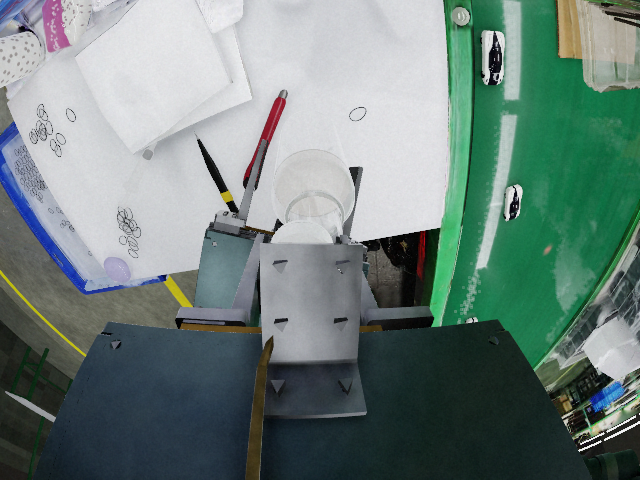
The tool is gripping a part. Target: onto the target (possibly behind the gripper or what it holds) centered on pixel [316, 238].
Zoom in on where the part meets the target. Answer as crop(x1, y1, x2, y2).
crop(220, 170, 350, 300)
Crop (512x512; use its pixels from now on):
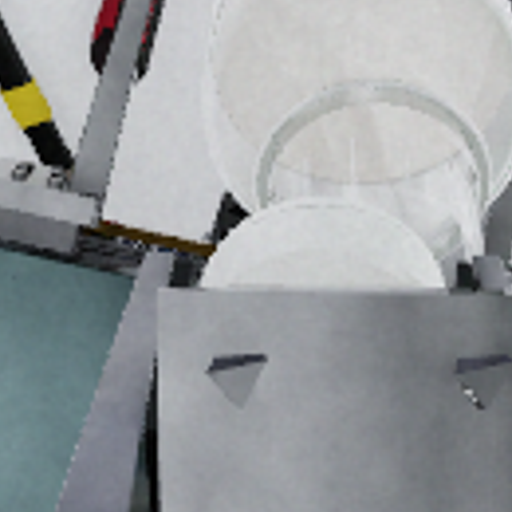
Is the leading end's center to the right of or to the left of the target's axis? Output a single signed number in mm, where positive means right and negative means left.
-9.3
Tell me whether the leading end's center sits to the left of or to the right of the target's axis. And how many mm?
Left, 9.3 mm
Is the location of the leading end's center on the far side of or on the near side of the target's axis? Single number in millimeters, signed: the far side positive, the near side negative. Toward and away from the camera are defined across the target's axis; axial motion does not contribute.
1.8
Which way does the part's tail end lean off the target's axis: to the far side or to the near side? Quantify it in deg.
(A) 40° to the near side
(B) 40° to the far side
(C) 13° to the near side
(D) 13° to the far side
C
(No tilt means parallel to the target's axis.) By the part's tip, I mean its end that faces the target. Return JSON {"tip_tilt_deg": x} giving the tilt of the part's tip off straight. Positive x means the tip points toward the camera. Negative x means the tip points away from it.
{"tip_tilt_deg": -13}
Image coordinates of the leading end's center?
(321, 309)
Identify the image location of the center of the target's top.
(379, 269)
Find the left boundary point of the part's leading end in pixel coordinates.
(197, 315)
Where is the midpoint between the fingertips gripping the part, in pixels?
(321, 325)
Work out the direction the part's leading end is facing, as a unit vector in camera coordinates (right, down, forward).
[-0.07, -0.46, 0.89]
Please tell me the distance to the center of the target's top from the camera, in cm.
18.4 cm
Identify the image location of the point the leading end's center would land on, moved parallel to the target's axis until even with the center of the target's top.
(321, 281)
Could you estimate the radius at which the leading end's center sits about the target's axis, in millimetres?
9.5 mm
